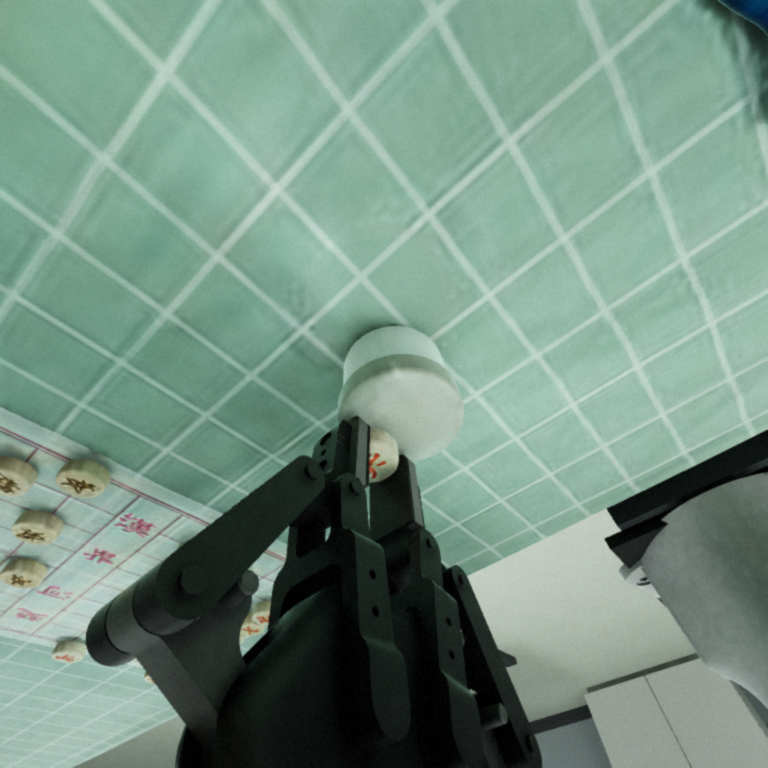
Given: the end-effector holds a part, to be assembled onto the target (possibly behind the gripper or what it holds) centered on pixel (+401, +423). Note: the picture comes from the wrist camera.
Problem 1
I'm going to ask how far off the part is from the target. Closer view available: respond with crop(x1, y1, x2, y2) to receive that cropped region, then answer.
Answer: crop(240, 290, 580, 630)
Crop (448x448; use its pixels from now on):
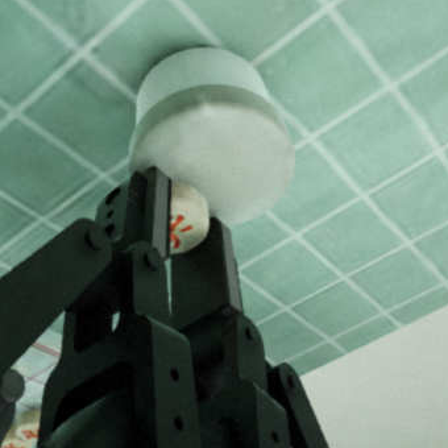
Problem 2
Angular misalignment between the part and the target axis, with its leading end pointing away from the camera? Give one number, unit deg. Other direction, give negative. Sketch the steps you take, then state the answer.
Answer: Leading end at (171, 208)
10 mm back along its center line: (170, 228)
If it were straight, that would be at (172, 230)
The difference has a component of 1.3 px toward the camera
At about 2.1 px/mm, that's 1.3 / 2.1 = 0.6 mm
Its tail end leans asin(0.6 / 10) = 3° that way, so its leading end points away from the camera
Answer: 3
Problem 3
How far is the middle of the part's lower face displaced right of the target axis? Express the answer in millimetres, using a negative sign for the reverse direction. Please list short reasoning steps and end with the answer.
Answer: Leading end at (171, 208), target at (213, 175)
Gap along the axis ≈ 1.7 mm
Pushed straight on, it lands at (171, 204)
Its miss has a component of 45.1 px left
Scale that way ≈ 2.94 px/mm
Offset = 45.1 / 2.94 = 15.3 mm
Answer: -15.3
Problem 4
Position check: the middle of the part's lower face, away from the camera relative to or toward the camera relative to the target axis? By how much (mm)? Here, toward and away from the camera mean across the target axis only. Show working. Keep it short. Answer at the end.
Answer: Leading end at (171, 208), target at (213, 175)
Gap along the axis ≈ 1.7 mm
Pushed straight on, it lands at (171, 204)
Its miss has a component of 24.1 px away from the camera
Scale that way ≈ 2.14 px/mm
Offset = 24.1 / 2.14 = 11.3 mm
Answer: away, 11.3 mm
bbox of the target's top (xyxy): [130, 107, 294, 231]
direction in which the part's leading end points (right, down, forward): [-0.01, -0.54, 0.84]
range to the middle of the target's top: 17.4 cm
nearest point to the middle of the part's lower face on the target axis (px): (213, 179)
